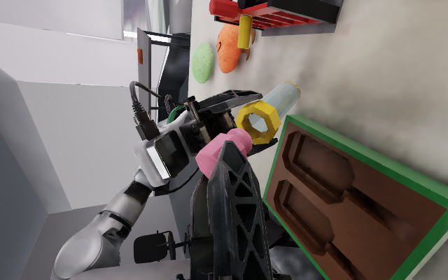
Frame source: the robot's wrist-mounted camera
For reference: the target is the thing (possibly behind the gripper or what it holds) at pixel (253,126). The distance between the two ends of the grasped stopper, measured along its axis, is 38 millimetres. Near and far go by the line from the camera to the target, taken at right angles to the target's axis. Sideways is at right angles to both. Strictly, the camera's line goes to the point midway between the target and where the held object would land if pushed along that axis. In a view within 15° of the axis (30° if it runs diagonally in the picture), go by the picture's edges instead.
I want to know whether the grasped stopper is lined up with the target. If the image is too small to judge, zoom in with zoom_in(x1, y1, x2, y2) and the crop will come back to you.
zoom_in(210, 90, 310, 190)
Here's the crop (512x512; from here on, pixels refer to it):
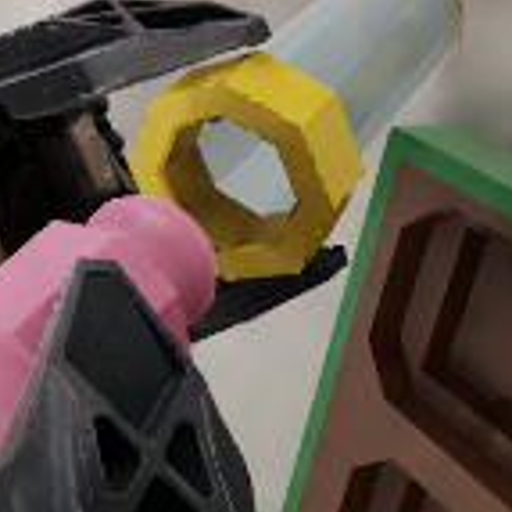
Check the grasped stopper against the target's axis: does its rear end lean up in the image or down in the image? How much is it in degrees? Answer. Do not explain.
1° down
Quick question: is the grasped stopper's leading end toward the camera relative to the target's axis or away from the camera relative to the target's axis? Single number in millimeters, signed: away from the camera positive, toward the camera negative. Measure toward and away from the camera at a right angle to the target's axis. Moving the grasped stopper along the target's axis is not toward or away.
-2
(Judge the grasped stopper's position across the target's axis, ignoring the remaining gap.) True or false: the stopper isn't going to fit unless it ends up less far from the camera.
False
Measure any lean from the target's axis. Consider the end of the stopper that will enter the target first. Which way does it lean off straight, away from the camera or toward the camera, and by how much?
Toward the camera, 6°
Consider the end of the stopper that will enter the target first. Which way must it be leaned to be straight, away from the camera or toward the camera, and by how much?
Away from the camera, 6°
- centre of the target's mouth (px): (224, 187)
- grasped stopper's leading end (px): (164, 247)
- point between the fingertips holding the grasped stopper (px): (46, 320)
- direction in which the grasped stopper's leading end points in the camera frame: [0.60, -0.55, 0.58]
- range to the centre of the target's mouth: 17.1 cm
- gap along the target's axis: 22 mm
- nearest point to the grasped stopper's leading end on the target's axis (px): (158, 252)
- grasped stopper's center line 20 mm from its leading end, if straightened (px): (91, 318)
